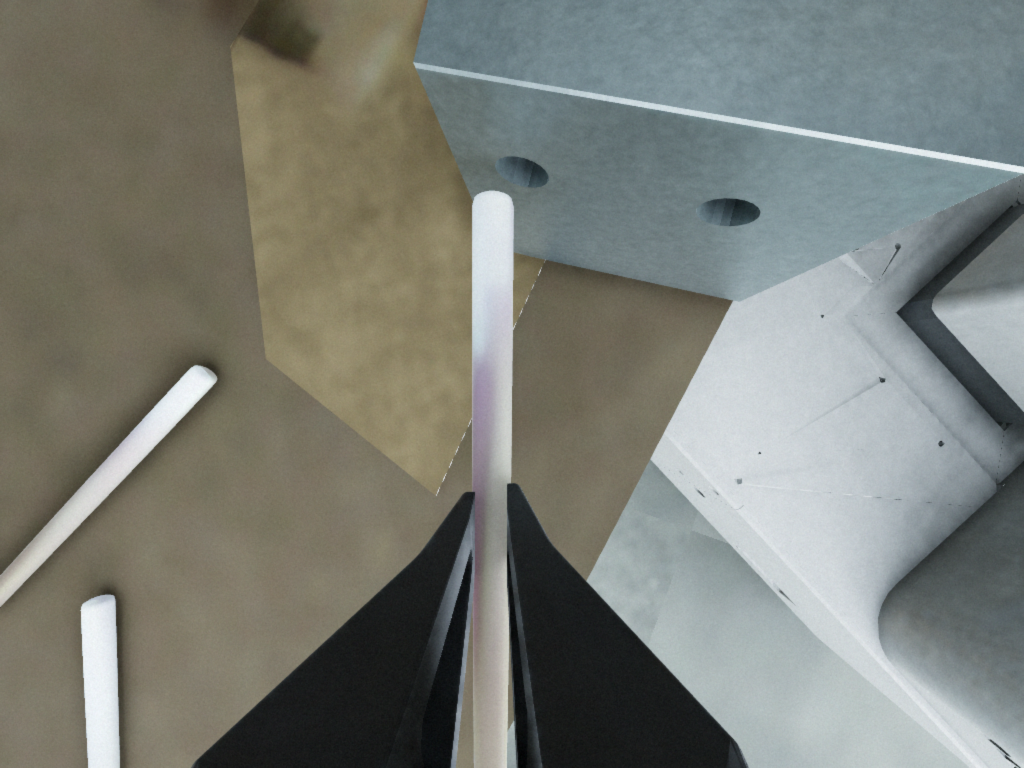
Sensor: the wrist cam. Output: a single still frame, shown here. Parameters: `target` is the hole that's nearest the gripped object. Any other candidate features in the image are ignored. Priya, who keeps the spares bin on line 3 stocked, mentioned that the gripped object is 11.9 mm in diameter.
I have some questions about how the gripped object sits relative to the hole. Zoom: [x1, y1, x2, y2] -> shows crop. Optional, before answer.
[370, 40, 680, 350]
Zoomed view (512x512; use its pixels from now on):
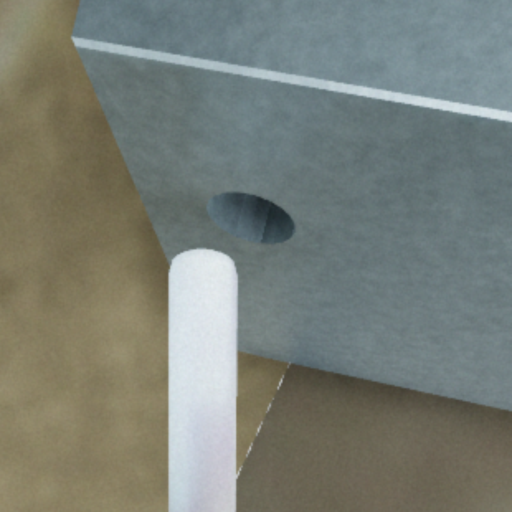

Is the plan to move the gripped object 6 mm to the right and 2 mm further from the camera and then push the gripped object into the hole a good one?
Not yet. Swing the gripped object's rear end 13.3 degrees to the left and 5.4 degrees further from the camera, pivoting on its leading end. Then make that move, and slide it straight in.
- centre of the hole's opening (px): (250, 219)
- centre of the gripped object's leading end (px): (203, 261)
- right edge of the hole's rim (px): (294, 233)
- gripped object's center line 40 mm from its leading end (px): (202, 486)
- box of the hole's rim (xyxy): [206, 192, 295, 243]
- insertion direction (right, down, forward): [0.24, -0.97, -0.02]
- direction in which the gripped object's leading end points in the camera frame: [0.00, -1.00, 0.04]
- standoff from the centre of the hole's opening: 10 mm
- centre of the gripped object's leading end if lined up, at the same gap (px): (237, 275)
